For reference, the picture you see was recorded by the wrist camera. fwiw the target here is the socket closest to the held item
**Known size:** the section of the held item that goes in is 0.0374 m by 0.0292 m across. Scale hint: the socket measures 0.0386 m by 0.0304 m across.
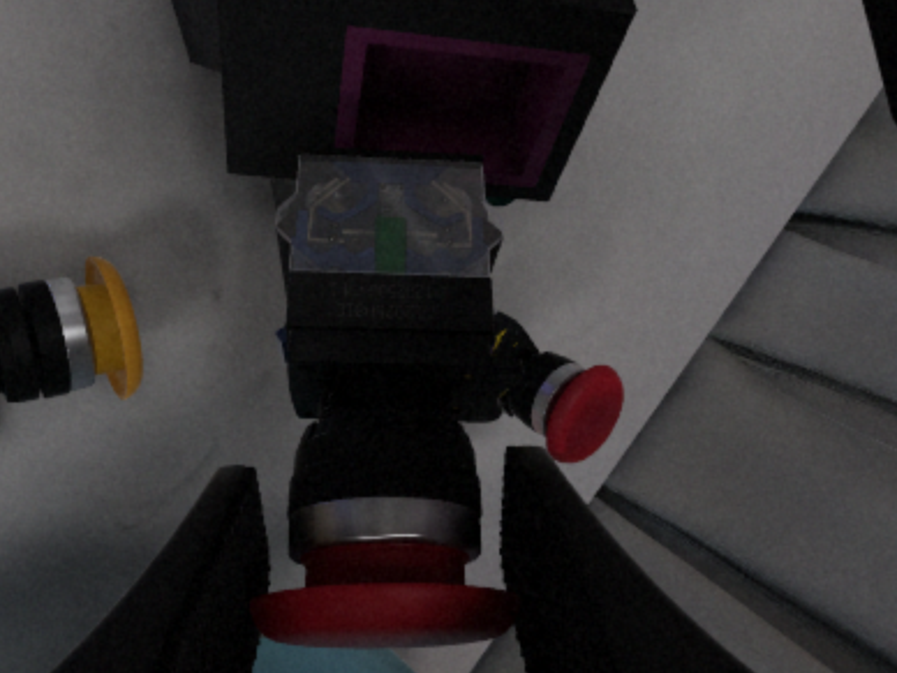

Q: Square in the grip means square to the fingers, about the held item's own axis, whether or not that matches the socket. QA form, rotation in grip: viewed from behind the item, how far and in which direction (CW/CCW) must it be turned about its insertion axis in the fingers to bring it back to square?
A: 6° CCW
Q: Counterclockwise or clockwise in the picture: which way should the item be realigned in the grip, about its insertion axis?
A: counterclockwise
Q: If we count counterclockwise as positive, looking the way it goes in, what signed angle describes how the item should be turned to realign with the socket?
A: -5°
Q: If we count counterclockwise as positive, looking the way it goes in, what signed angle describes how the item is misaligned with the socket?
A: 5°
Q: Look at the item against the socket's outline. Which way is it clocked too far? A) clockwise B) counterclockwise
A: B
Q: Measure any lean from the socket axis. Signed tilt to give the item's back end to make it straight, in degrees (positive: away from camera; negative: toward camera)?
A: -6°
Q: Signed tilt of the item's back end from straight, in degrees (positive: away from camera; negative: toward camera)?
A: +6°
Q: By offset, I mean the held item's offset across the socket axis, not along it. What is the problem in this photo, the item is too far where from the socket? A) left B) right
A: A
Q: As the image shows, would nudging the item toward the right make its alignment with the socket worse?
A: No
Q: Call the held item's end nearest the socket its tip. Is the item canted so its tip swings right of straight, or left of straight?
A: Right
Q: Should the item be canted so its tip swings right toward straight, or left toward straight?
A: Left
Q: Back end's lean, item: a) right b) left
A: b
